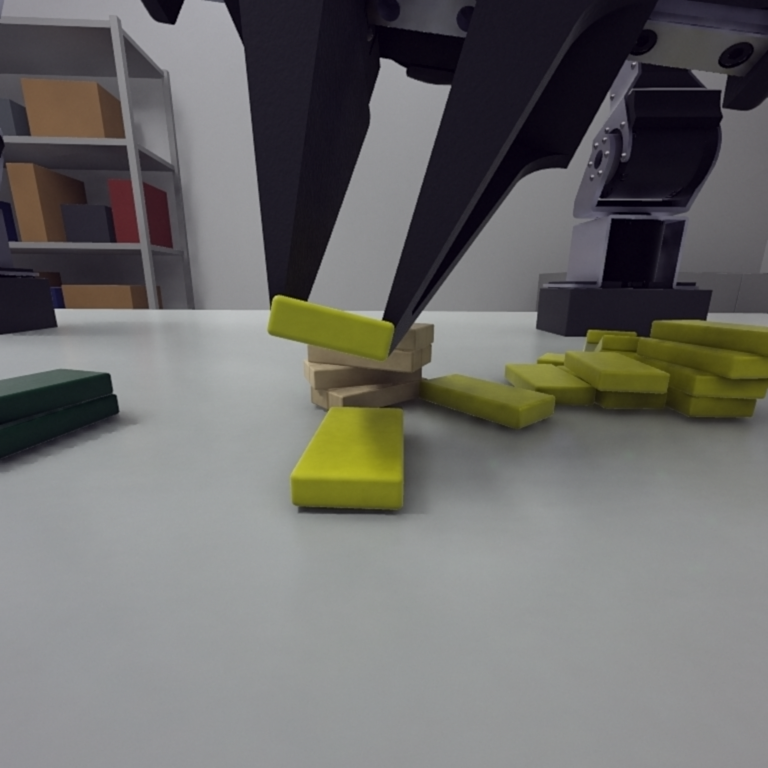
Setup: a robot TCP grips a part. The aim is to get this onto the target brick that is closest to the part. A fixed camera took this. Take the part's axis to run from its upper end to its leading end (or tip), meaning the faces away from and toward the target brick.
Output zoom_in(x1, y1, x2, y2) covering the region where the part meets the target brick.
zoom_in(200, 290, 510, 600)
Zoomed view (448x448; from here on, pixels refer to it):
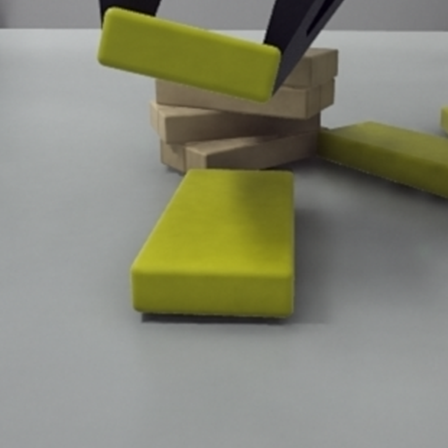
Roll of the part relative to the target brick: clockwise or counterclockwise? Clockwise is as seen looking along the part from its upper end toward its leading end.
Counterclockwise
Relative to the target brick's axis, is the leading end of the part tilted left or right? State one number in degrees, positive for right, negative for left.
-14
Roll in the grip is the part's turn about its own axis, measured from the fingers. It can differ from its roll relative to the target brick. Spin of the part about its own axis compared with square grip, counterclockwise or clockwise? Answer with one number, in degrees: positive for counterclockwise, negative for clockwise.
+12
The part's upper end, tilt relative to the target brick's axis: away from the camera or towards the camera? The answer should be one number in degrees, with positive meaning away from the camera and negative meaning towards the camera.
+5
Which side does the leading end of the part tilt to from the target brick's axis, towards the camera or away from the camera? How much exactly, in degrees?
Towards, 5°
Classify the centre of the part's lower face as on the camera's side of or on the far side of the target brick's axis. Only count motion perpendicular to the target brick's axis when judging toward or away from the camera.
Far side
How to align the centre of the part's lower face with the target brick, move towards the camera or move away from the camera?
Towards
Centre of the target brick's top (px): (226, 207)
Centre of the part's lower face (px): (194, 77)
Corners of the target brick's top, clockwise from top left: (187, 167), (296, 170), (289, 271), (121, 264)
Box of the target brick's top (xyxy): [121, 167, 296, 271]
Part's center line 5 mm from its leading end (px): (201, 46)
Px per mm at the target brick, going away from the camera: 2.3
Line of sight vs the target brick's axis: 69°
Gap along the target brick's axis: 21.2 mm
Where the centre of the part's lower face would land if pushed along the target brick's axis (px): (197, 205)
